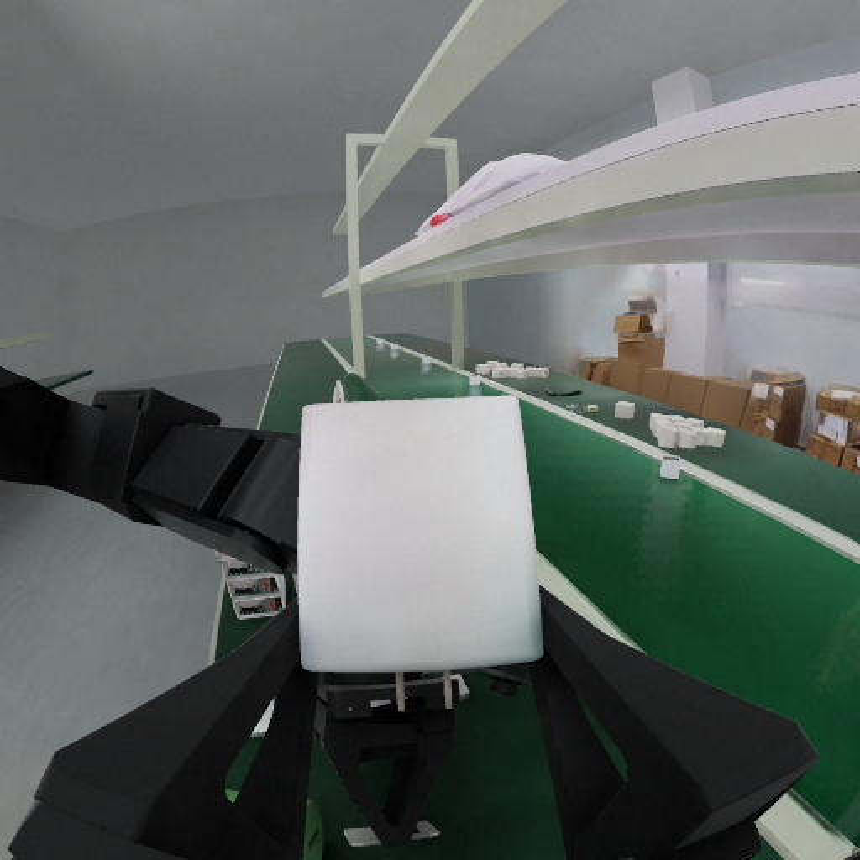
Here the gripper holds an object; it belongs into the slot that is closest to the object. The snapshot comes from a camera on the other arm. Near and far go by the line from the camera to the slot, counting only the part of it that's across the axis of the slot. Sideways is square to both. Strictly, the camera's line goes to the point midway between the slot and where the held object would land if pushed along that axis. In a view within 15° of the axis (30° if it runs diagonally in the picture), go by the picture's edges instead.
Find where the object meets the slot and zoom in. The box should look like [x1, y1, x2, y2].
[260, 640, 480, 860]
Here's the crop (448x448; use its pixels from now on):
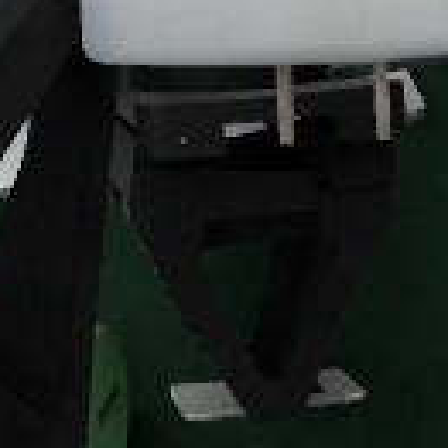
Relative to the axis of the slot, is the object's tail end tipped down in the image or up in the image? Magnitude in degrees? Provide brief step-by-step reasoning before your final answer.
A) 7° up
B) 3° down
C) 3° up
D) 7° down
Leading end at (176, 402)
50 mm back along its center line: (349, 382)
If it were straight, that would be at (360, 399)
The difference has a component of 18.3 px up in the image
At about 3.13 px/mm, that's 18.3 / 3.13 = 5.8 mm
Its tail end leans asin(5.8 / 50) = 7° that way, so its leading end points down in the image
So: A
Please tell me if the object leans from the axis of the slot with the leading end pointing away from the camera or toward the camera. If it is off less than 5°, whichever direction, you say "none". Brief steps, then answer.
If it were straight, the object would be seen about 80° from end-on
It's seen about 98° from end-on
Its tail end leans 98 - 80 = 18° away from the camera, so its leading end points toward the camera
So: toward
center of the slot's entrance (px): (108, 404)
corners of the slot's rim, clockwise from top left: (117, 380), (119, 395), (99, 430), (97, 414)
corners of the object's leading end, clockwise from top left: (169, 385), (184, 414), (184, 421), (169, 391)
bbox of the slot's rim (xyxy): [97, 380, 119, 430]
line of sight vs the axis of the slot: 77°
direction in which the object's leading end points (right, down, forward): [-0.94, -0.13, -0.33]
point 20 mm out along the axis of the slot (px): (181, 408)
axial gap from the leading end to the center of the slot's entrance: 17.9 mm
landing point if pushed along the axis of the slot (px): (112, 399)
